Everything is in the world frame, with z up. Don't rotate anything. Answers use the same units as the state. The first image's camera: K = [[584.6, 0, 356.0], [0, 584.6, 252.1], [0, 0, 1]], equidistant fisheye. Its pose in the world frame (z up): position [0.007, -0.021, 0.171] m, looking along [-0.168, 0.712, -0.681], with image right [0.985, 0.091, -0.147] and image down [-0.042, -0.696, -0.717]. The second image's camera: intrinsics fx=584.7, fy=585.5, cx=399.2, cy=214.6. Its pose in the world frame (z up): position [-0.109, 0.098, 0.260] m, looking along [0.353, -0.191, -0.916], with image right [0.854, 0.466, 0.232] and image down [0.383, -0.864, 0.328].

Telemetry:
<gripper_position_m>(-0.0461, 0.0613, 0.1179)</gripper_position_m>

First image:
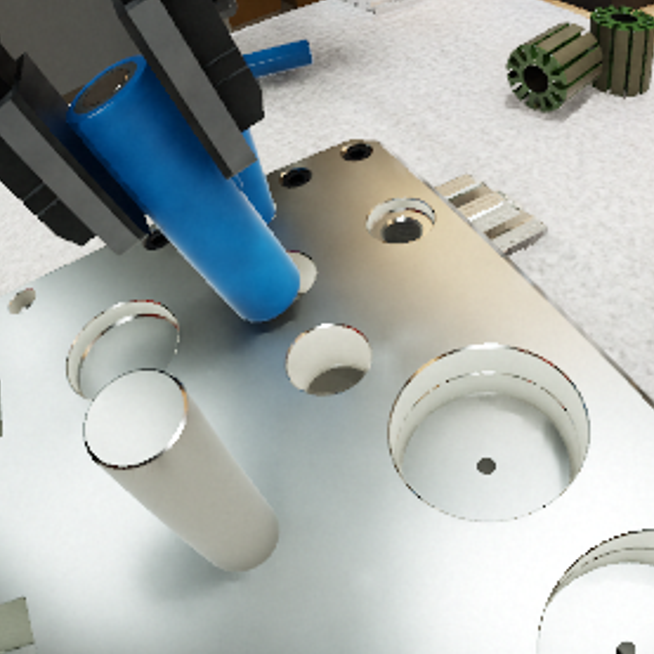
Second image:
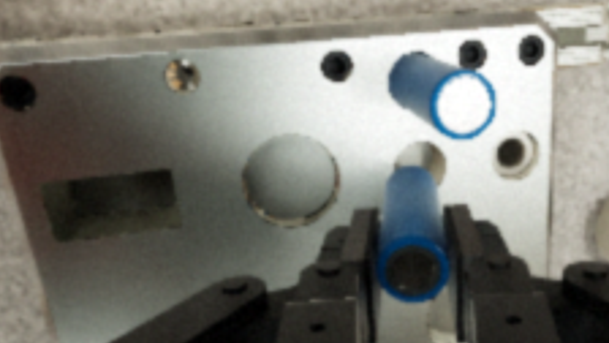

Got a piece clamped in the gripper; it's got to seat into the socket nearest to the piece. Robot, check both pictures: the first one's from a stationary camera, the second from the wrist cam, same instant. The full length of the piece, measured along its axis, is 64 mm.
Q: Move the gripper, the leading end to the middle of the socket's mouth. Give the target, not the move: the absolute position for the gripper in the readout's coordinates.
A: (-0.0456, 0.0690, 0.1146)
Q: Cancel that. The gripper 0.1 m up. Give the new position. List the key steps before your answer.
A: Now at (-0.0461, 0.0613, 0.1179)
Move by (0.0000, 0.0000, 0.1000)
x: -0.0461 + 0.0000 = -0.0461
y: 0.0613 + 0.0000 = 0.0613
z: 0.1179 + 0.1000 = 0.2179
Final answer: (-0.0461, 0.0613, 0.2179)
